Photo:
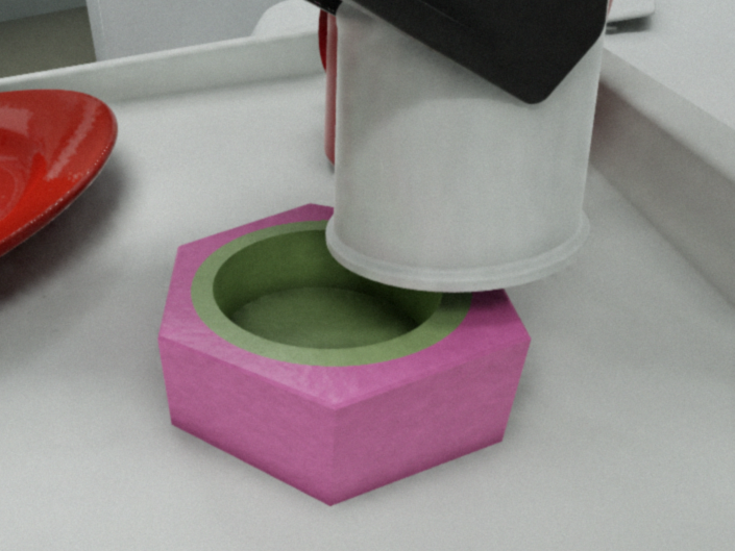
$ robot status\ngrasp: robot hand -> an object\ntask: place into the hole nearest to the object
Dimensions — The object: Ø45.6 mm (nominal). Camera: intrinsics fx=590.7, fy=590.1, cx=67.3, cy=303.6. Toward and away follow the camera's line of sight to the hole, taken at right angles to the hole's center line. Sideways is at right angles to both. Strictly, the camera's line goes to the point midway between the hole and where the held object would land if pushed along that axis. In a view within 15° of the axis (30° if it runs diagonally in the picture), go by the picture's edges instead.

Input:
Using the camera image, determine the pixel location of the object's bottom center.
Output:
(444, 233)
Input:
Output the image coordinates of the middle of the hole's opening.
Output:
(319, 281)
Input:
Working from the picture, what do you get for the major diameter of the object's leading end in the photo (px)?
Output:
262 px
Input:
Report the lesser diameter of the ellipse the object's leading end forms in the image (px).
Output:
106 px
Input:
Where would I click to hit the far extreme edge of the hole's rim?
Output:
(331, 229)
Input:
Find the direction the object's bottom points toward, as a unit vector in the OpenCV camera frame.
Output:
[0.26, 0.83, 0.50]
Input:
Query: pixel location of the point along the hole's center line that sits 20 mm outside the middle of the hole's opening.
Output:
(322, 201)
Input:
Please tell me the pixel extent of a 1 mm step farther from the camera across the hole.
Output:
2.5
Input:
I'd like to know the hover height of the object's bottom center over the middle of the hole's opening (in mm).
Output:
8.0 mm
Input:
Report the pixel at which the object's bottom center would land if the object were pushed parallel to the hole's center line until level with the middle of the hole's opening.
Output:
(439, 266)
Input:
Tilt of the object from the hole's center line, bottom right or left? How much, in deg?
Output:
right, 4°
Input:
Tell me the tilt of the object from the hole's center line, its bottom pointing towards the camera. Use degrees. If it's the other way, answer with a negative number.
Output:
1
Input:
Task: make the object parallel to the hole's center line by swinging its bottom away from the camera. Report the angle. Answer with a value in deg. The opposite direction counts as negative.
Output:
1
